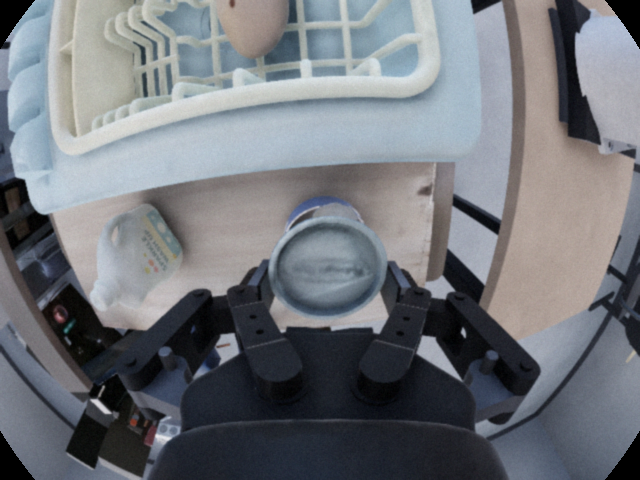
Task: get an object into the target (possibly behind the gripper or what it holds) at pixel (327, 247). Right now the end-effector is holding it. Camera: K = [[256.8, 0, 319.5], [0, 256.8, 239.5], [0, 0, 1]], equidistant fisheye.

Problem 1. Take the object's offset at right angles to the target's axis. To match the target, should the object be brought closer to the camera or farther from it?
Farther
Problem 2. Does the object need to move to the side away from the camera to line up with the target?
Yes
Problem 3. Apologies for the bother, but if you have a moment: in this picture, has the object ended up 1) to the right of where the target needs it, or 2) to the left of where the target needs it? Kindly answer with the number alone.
2
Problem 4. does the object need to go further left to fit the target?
no
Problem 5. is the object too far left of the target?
yes
